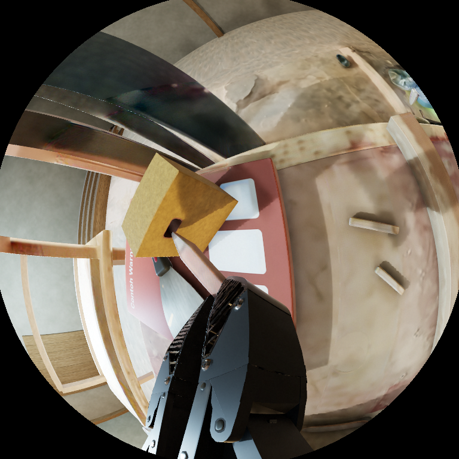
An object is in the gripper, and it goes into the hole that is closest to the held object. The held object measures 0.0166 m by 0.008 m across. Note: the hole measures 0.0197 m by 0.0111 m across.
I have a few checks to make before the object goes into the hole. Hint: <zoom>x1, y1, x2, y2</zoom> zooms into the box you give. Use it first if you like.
<zoom>150, 190, 250, 290</zoom>
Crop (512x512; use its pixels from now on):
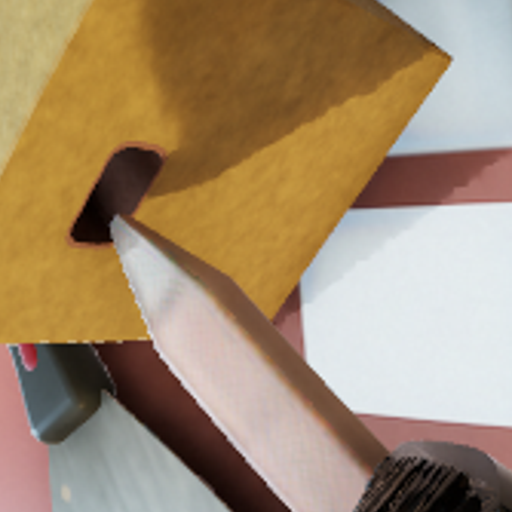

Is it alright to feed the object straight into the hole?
No. Swing the object's back end 9 degrees toward the camera, pivoting on its leading end. Shift the object 2.2 mm right. Then guide it straight in.

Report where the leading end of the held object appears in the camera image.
[115, 218]

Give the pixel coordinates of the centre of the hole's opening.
[116, 197]

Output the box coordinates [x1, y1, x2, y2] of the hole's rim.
[71, 147, 161, 244]

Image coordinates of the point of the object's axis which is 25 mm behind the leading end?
[206, 330]

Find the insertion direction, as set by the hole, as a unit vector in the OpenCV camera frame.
[-0.66, -0.61, 0.44]

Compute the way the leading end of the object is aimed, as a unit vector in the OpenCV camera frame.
[-0.68, -0.67, 0.29]

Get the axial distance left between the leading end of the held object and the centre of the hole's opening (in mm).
2.7

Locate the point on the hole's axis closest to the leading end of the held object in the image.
[123, 207]

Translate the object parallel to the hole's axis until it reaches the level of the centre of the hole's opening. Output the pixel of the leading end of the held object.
[107, 208]

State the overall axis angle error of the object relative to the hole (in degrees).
10
